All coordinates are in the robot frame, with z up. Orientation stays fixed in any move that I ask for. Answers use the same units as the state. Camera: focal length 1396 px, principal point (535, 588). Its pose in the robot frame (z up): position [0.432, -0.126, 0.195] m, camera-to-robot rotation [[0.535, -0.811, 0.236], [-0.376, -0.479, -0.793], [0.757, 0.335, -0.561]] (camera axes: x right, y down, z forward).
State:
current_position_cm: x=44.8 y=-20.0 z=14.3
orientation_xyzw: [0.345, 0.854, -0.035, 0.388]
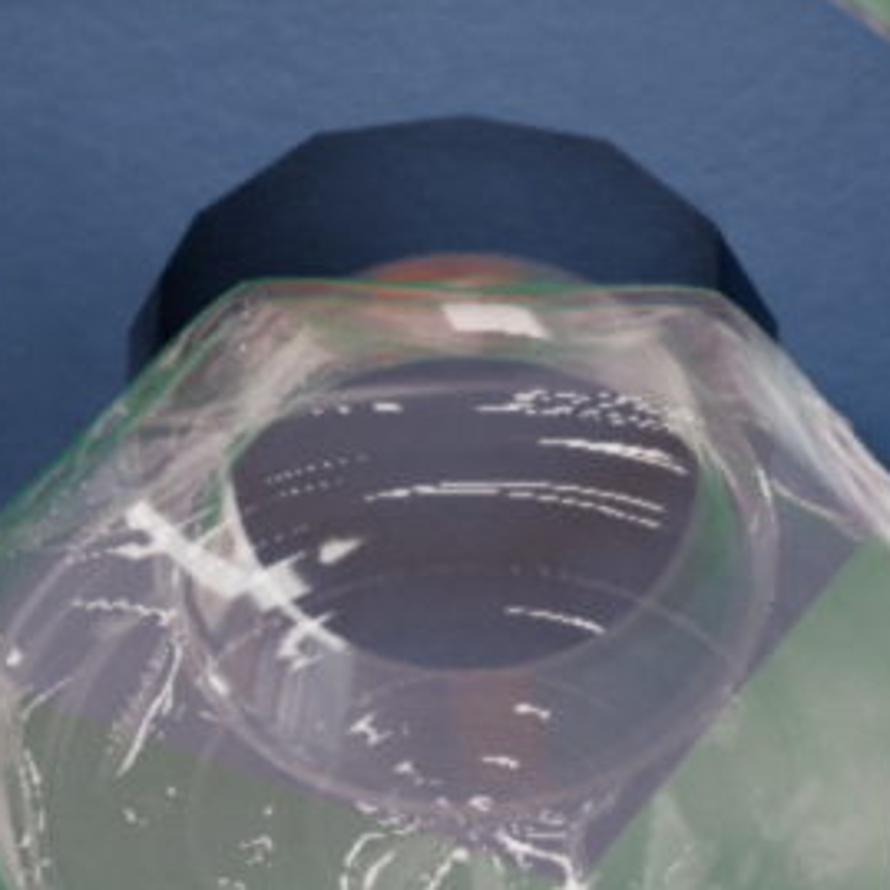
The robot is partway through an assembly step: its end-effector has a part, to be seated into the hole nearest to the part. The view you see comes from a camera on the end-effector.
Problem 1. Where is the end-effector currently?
x=44.8 y=-20.0 z=14.3

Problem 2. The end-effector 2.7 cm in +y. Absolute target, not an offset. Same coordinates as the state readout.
x=44.8 y=-17.3 z=14.3

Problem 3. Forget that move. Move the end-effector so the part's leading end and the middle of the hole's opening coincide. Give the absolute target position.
x=45.2 y=-20.2 z=13.8

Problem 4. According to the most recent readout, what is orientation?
[0.345, 0.854, -0.035, 0.388]
